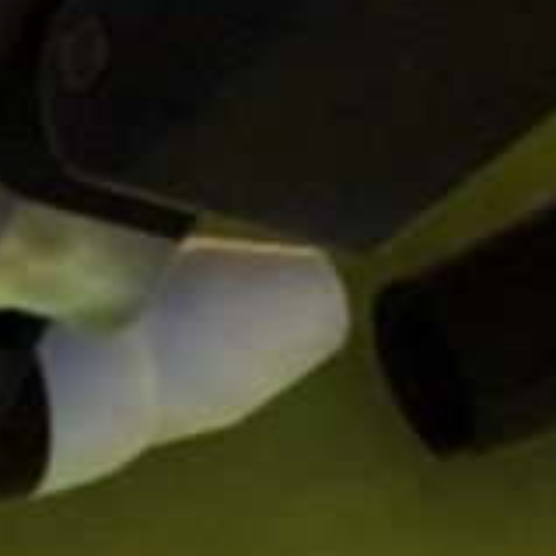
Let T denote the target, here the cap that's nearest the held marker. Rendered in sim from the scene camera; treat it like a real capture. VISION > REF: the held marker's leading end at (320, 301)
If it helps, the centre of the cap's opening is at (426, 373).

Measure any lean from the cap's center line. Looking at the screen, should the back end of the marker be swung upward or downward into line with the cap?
downward

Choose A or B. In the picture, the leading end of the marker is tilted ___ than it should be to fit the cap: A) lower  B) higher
A

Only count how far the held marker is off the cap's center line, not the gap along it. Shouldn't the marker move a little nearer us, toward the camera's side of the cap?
Yes

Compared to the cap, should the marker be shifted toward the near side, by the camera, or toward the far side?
Toward the near side, 1 mm.

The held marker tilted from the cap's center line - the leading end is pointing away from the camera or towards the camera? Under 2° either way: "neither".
away

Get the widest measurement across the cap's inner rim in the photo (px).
193

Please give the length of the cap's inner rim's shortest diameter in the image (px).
73

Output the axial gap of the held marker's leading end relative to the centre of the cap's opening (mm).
5

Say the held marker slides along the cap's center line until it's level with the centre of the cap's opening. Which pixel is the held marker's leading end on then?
(378, 275)

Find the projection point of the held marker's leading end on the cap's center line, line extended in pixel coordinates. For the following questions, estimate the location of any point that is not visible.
(369, 399)
